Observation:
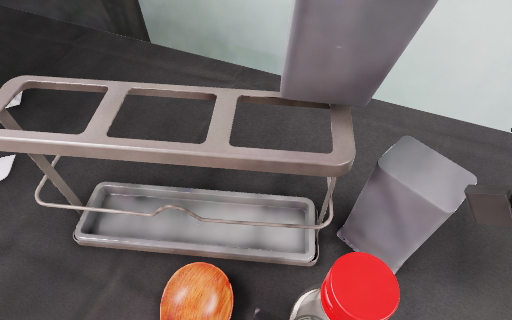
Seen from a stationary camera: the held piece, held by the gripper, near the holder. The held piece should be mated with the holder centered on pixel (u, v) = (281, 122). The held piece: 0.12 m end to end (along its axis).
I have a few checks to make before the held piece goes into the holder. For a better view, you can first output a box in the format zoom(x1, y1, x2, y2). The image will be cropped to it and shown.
zoom(150, 0, 450, 300)
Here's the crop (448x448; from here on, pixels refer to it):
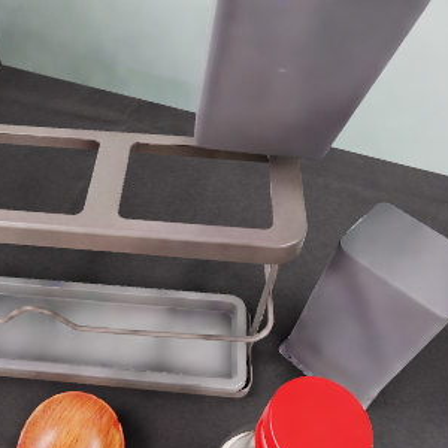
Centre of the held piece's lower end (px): (260, 114)
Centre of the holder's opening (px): (197, 182)
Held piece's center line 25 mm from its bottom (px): (275, 76)
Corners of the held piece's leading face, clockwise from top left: (199, 70), (323, 82), (326, 162), (192, 148)
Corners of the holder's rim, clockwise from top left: (130, 141), (269, 150), (274, 230), (115, 218)
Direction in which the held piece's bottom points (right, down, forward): [-0.03, 0.37, 0.93]
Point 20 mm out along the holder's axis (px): (200, 146)
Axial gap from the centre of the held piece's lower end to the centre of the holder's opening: 8 mm
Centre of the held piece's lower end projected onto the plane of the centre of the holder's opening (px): (257, 127)
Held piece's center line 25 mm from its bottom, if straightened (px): (270, 64)

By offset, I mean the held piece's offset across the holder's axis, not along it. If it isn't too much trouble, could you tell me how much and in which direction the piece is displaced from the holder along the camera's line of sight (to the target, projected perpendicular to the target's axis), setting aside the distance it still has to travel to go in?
40 mm away from the camera

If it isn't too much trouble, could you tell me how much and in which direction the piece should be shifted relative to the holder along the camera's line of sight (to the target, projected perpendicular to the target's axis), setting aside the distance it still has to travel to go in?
40 mm toward the camera

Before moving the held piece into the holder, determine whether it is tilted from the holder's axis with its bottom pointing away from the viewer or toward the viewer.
Away

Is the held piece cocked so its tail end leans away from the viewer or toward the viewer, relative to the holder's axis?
Toward

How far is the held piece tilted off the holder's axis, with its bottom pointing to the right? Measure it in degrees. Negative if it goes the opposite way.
-5

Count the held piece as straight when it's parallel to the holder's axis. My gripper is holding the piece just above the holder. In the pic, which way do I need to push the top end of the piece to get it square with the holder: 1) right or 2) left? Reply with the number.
2

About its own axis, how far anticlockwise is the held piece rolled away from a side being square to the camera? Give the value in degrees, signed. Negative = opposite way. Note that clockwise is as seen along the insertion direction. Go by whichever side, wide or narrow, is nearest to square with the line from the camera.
16
